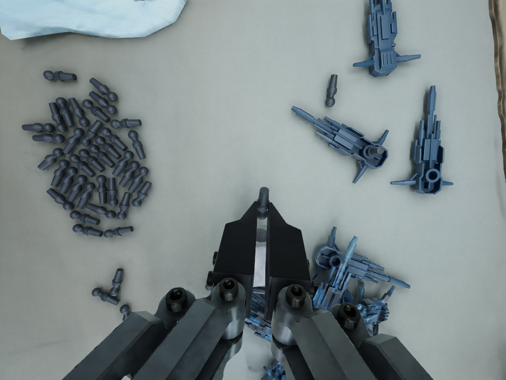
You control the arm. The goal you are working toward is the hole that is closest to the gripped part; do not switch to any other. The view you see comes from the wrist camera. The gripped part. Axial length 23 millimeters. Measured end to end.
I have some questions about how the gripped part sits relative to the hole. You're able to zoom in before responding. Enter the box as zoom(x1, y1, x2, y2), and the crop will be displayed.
zoom(210, 160, 310, 260)
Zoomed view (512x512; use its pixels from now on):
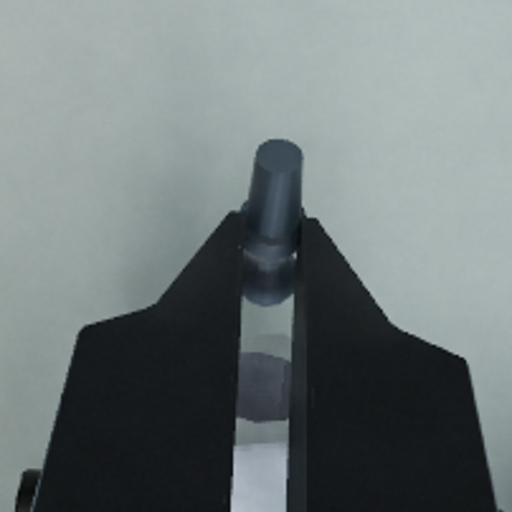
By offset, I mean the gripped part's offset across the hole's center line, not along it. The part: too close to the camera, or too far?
Too far
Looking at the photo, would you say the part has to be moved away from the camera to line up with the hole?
No
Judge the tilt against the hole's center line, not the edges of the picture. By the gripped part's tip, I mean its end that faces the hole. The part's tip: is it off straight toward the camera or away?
Away, by 20°.
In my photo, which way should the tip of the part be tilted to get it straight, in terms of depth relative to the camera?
Toward the camera
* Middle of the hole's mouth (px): [257, 385]
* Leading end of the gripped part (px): [264, 293]
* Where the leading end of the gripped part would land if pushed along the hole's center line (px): [253, 381]
